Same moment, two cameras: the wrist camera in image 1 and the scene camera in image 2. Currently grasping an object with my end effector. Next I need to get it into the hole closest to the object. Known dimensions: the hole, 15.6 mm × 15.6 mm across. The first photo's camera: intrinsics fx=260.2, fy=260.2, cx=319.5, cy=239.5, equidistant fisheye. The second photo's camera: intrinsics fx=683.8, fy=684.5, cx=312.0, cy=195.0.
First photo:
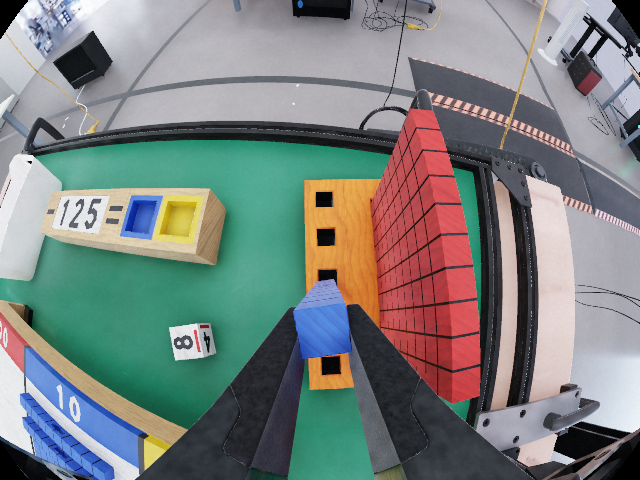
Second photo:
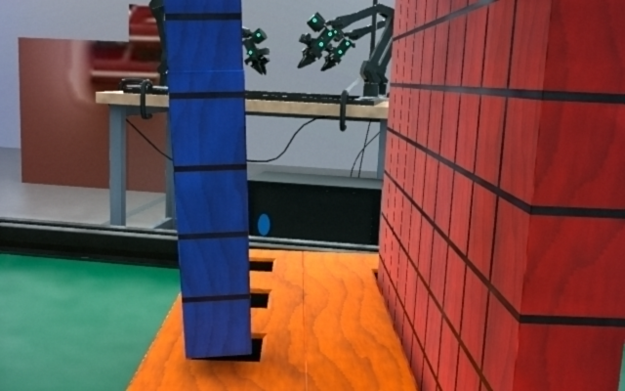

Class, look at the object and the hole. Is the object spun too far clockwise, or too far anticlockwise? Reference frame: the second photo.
anticlockwise

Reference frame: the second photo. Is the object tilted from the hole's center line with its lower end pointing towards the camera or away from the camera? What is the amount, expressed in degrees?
away, 10 degrees

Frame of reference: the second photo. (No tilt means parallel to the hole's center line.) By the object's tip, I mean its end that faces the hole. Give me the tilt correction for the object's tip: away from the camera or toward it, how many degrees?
Toward the camera, 10°

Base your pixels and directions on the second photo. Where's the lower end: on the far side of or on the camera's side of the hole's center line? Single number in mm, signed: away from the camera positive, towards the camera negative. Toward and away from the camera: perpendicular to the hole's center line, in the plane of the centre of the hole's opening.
-8.6

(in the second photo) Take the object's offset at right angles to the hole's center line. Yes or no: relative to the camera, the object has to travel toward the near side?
No

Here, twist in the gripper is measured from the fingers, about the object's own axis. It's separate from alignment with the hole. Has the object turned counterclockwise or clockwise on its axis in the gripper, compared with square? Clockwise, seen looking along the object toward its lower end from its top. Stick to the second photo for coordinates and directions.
counterclockwise
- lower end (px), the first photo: [326, 288]
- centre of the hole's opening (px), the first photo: [327, 278]
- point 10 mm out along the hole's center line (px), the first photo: [328, 277]
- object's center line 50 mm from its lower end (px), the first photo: [326, 295]
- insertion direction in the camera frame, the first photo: [0.00, 0.28, 0.96]
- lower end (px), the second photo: [218, 339]
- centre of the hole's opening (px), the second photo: [228, 345]
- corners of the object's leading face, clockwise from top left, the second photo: [187, 324], [248, 321], [251, 354], [185, 359]
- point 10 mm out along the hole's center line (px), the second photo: [229, 305]
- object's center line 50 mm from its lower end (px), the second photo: [208, 118]
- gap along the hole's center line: 5.0 mm
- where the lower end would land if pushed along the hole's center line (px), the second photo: [218, 360]
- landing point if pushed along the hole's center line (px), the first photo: [326, 289]
